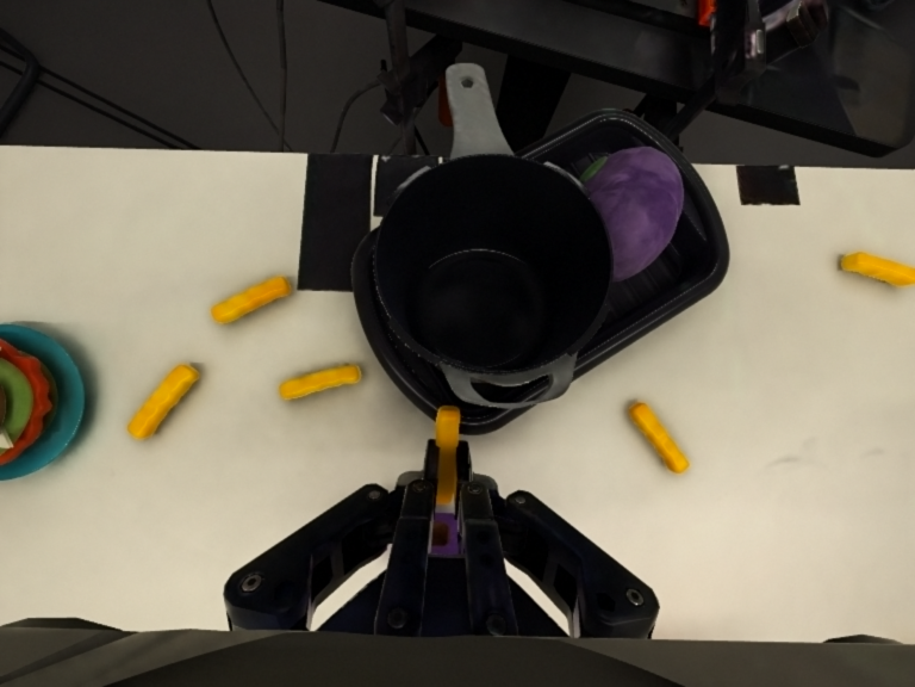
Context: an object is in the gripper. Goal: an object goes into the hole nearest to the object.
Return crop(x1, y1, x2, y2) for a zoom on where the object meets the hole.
crop(340, 390, 510, 560)
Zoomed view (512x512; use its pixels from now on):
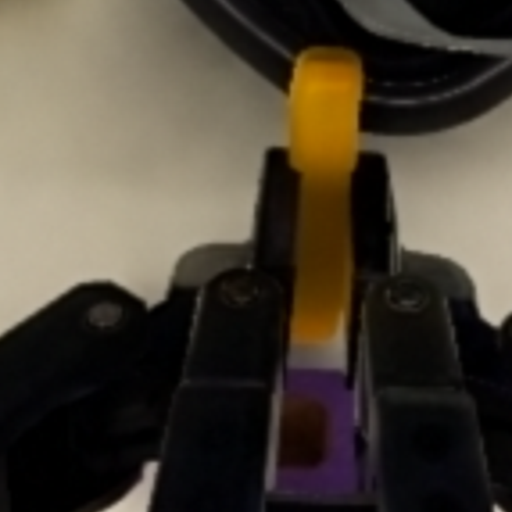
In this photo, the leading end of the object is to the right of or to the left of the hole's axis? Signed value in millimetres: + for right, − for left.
+1.9
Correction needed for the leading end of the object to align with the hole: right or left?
left
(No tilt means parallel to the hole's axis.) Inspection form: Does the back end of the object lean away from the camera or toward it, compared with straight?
The back end leans 14° away from the camera.
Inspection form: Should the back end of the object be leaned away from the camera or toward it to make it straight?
The back end should be leaned 14° toward the camera.
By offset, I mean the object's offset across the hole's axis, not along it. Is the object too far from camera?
Yes
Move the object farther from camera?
No
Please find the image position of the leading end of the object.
(307, 331)
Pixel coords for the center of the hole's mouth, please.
(289, 431)
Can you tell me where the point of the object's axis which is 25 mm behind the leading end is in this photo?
(317, 205)
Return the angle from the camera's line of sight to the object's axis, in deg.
56
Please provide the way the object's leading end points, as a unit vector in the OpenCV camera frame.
[-0.08, 0.98, 0.16]
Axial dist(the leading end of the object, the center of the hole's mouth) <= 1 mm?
no
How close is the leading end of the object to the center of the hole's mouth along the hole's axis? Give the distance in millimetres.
20.7 mm
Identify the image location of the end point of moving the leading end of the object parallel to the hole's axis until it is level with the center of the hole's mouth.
(301, 409)
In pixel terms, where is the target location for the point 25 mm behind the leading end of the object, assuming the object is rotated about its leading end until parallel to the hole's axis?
(316, 226)
